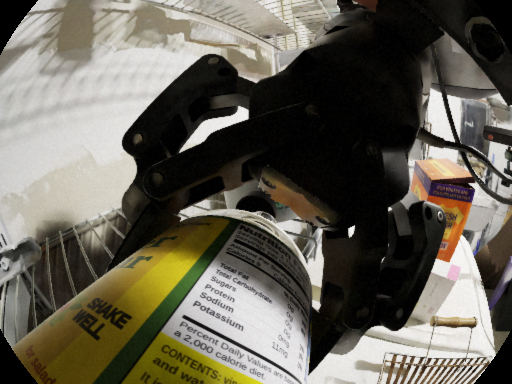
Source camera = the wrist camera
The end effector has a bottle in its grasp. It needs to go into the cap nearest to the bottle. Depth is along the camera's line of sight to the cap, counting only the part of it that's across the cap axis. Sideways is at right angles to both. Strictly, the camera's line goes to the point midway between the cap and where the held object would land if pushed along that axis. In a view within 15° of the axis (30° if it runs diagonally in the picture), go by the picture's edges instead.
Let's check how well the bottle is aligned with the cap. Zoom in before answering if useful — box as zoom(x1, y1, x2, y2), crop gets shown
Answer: zoom(170, 170, 370, 370)
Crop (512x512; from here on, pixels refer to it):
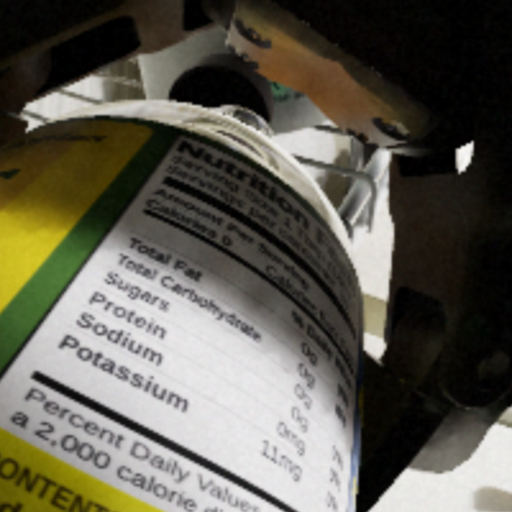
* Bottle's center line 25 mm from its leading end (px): (209, 189)
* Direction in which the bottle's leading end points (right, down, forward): [0.24, -0.25, 0.94]
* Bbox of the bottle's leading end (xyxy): [190, 104, 277, 185]

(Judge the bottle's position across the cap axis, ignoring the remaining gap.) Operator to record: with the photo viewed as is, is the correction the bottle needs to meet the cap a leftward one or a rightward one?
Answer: Leftward
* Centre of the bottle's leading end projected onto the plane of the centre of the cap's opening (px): (237, 137)
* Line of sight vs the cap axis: 32.6°
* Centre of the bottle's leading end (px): (232, 146)
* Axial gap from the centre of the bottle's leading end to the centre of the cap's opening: 4.8 mm

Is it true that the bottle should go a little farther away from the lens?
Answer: No

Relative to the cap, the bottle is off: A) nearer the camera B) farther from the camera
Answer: B
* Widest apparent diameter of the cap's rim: 97 px
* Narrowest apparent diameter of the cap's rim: 81 px

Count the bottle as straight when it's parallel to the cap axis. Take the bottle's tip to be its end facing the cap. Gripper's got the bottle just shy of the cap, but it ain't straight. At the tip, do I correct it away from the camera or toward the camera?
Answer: Toward
